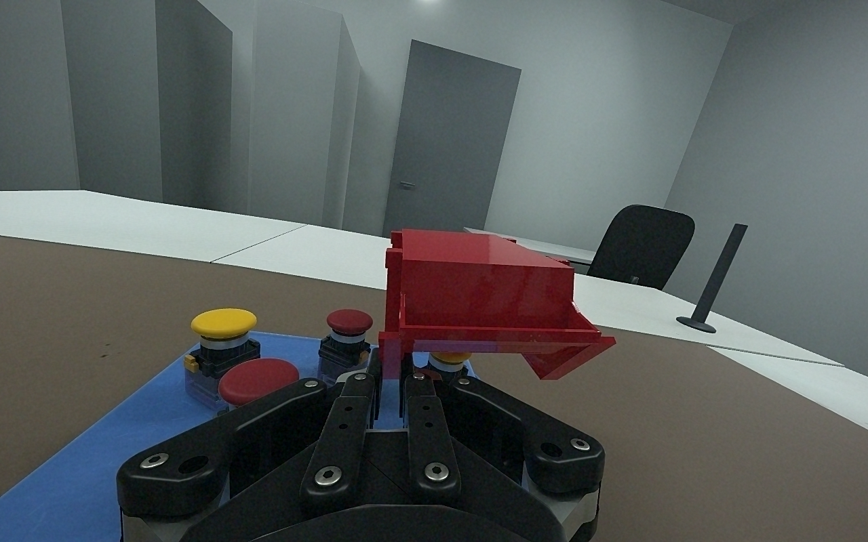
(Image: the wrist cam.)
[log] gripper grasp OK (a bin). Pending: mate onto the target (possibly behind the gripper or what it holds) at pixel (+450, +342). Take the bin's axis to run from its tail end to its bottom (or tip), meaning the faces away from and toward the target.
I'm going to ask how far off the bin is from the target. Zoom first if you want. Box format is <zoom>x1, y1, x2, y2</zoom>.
<zoom>300, 140, 560, 400</zoom>
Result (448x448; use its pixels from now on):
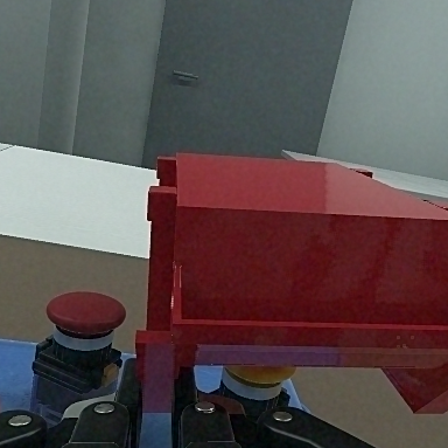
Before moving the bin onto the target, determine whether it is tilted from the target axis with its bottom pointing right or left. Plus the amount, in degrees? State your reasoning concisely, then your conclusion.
Bottom at [264, 327]
50 mm back along its center line: [274, 228]
If it were straight, that would be at [286, 230]
The difference has a component of 12.8 px left
At about 2.16 px/mm, that's 12.8 / 2.16 = 5.9 mm
Its tail end leans asin(5.9 / 50) = 7° that way, so its bottom points right
Answer: Right, 7°
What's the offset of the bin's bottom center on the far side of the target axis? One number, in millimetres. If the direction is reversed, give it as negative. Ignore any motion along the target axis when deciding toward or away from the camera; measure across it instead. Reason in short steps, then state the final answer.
Bottom at [264, 327], target at [258, 349]
Gap along the axis ≈ 11.5 mm
Pushed straight on, it lands at [259, 347]
Its miss has a component of 2.1 px to the far side
Scale that way ≈ 0.95 px/mm
Offset = 2.1 / 0.95 = 2.2 mm
Answer: +2.2
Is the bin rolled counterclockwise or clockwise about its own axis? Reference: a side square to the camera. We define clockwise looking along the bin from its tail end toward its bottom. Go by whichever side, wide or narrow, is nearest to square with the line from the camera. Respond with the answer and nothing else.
Counterclockwise
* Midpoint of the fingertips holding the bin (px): [158, 386]
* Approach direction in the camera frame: [-0.19, 0.95, 0.25]
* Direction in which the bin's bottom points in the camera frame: [-0.08, 0.97, 0.24]
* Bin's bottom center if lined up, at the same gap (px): [263, 328]
